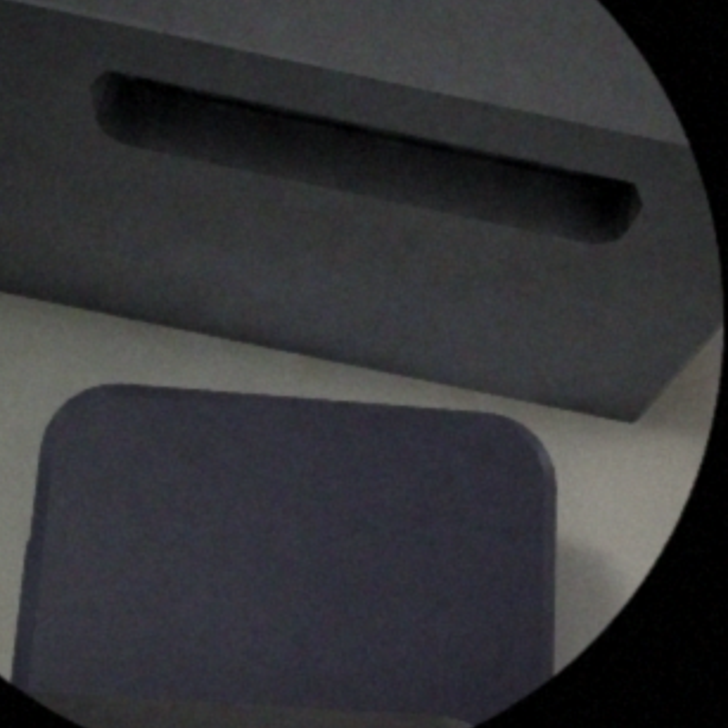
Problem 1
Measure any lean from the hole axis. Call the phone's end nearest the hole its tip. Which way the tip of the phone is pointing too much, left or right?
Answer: It points too much to the left.

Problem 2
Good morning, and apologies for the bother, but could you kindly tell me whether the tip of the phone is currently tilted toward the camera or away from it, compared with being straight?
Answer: Toward

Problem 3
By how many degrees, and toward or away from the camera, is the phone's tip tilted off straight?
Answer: 9 degrees, toward the camera.

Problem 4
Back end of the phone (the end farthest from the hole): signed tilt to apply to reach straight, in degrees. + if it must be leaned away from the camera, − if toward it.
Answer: -9°

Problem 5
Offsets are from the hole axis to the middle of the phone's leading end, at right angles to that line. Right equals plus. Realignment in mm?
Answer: 1.3 mm

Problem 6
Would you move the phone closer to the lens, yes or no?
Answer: Yes

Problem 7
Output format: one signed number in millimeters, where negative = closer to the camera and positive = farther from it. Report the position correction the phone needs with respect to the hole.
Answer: -15.8

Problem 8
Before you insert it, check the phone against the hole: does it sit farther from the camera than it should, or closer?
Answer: Farther
